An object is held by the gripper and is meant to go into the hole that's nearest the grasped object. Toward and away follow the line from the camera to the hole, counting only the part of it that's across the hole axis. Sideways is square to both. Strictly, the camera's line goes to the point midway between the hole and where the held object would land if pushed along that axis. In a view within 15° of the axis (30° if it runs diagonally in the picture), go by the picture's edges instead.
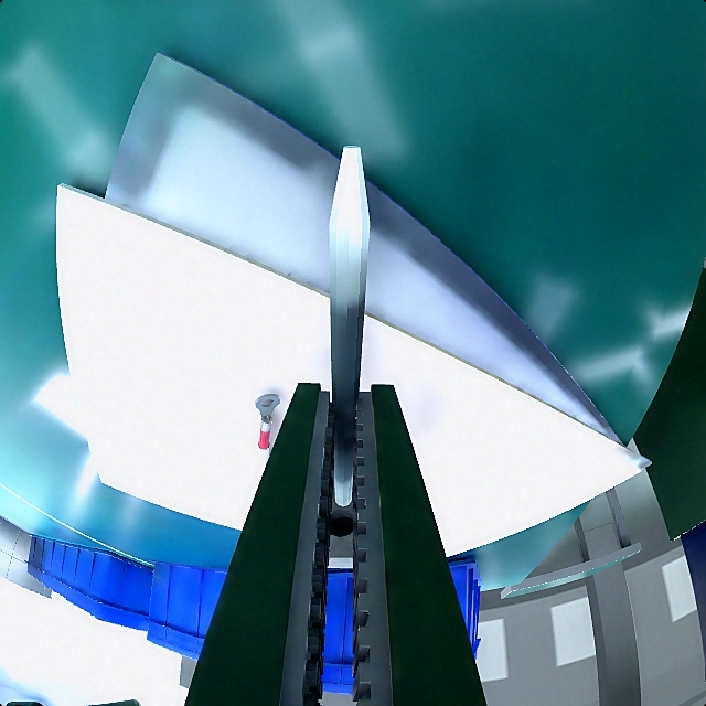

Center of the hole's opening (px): (340, 522)
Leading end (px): (343, 500)
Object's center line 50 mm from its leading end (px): (345, 413)
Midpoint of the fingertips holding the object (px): (344, 436)
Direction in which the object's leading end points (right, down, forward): [-0.03, 0.72, 0.69]
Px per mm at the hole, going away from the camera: 2.5
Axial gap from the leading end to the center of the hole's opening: 14.8 mm
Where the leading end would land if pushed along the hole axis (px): (348, 513)
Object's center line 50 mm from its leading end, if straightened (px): (315, 416)

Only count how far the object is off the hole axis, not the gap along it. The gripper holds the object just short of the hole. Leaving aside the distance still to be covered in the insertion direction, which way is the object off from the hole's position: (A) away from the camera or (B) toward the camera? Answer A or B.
A
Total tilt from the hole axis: 7°
